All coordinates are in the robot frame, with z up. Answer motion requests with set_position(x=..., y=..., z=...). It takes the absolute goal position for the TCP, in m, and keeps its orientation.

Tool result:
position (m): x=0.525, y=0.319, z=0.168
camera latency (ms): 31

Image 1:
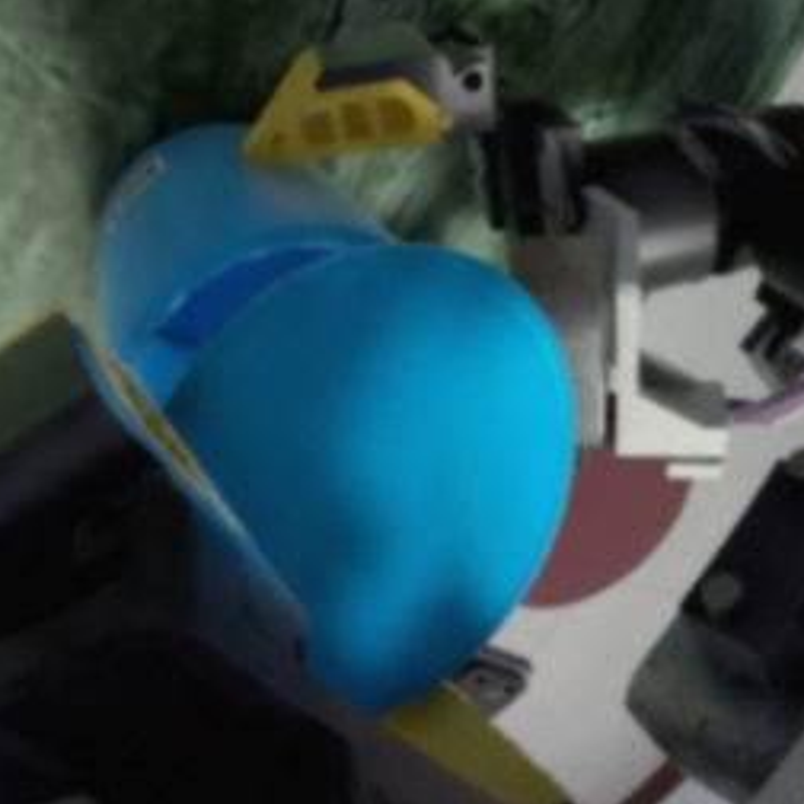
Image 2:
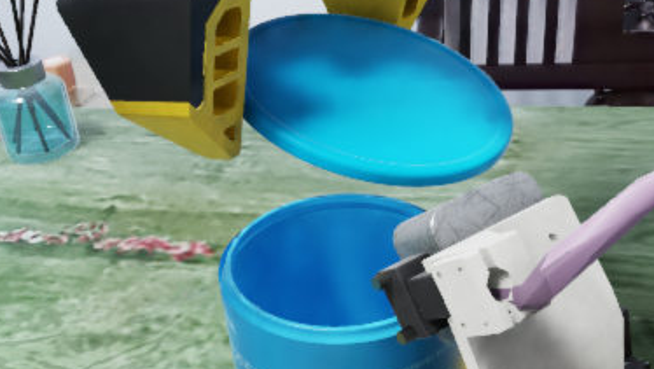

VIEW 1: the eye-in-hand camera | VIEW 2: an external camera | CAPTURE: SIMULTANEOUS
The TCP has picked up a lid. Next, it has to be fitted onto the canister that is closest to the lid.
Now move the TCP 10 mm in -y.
set_position(x=0.525, y=0.309, z=0.168)
